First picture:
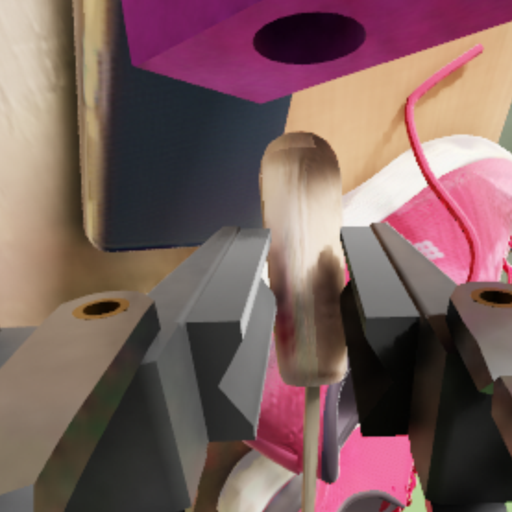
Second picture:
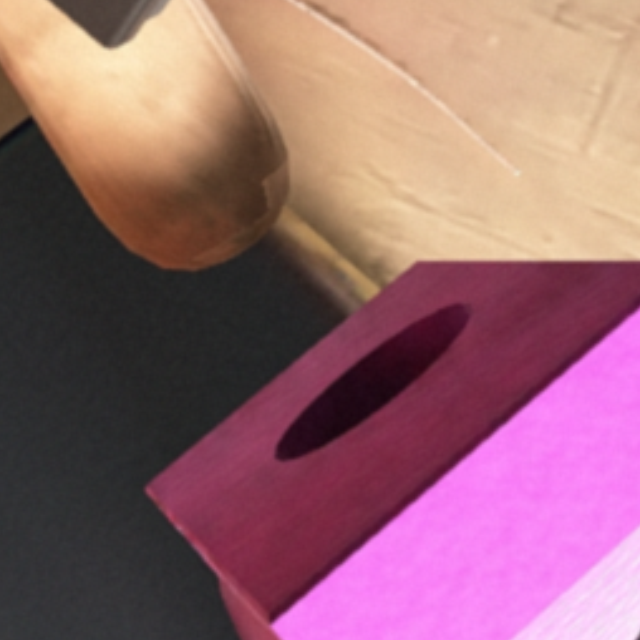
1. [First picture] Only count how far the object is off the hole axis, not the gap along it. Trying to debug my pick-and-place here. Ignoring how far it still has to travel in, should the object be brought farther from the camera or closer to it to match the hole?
Closer

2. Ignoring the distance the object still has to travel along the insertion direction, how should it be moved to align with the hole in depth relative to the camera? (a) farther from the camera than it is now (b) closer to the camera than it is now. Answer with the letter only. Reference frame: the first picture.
b

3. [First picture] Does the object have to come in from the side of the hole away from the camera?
Yes

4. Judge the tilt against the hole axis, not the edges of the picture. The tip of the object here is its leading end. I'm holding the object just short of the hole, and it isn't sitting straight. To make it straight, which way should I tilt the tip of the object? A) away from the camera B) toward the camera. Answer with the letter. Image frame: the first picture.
B

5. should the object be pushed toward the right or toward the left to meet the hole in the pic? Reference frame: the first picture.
toward the right
